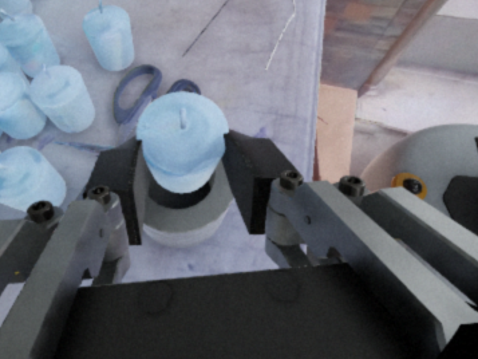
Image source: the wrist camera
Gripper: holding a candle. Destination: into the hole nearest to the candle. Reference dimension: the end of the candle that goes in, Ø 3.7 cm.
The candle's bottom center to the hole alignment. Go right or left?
Left
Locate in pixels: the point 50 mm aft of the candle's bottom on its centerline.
[182, 119]
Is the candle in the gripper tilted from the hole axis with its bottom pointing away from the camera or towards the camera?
Away
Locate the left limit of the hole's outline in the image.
[140, 174]
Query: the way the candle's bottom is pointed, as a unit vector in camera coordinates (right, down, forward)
[0.01, 0.35, 0.94]
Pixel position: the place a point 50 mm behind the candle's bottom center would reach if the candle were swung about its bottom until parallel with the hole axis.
[179, 110]
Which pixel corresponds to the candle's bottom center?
[181, 163]
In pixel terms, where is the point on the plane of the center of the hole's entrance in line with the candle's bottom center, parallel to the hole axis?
[181, 166]
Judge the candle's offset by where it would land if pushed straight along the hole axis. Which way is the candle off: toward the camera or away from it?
Away from the camera, 3.3 mm.
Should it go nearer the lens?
Yes
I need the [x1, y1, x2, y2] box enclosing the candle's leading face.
[151, 136, 212, 193]
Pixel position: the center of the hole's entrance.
[177, 172]
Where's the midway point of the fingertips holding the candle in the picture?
[180, 135]
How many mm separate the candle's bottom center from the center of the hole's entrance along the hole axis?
3.6 mm
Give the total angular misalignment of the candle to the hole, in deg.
5°
